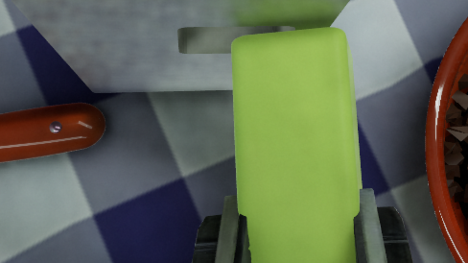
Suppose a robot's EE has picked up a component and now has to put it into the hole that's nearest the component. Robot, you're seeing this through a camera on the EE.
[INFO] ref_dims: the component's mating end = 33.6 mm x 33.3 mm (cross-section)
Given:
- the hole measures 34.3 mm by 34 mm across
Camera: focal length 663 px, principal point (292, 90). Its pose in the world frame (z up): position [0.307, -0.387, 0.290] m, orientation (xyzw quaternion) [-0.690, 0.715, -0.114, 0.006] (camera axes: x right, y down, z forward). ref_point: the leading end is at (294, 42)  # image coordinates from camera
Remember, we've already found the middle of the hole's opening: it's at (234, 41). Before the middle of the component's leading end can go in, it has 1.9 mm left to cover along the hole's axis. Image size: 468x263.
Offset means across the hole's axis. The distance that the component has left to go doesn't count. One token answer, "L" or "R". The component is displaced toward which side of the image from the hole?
R
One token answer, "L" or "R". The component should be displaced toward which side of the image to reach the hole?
L
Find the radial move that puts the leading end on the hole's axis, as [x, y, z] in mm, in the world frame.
[0.0, 18.0, -5.0]
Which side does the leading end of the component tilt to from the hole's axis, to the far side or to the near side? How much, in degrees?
far side, 1°
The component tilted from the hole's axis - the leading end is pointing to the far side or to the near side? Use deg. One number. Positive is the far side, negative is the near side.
+1
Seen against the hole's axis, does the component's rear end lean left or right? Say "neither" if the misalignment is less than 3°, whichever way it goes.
neither
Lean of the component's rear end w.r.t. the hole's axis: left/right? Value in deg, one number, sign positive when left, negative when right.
0
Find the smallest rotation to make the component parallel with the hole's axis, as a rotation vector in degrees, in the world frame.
[0, -1, 0]
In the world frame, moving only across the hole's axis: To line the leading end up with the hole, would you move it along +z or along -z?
-z
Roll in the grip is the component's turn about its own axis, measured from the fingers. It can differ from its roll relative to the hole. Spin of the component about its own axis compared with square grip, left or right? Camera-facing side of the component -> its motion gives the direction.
left
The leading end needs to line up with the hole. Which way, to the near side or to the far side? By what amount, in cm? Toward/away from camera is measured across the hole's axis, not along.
far side, 0.3 cm
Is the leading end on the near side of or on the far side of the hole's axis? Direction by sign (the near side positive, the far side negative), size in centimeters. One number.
+0.3
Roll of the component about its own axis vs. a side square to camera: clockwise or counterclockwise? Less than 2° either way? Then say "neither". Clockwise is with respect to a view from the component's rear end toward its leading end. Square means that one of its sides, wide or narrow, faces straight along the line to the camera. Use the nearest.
counterclockwise
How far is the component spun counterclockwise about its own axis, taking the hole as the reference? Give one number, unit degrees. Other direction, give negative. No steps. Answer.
+17
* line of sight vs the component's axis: 76°
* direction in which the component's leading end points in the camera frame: [-0.06, -0.98, 0.18]
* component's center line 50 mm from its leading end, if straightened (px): (302, 208)
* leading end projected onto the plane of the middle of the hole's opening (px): (294, 36)
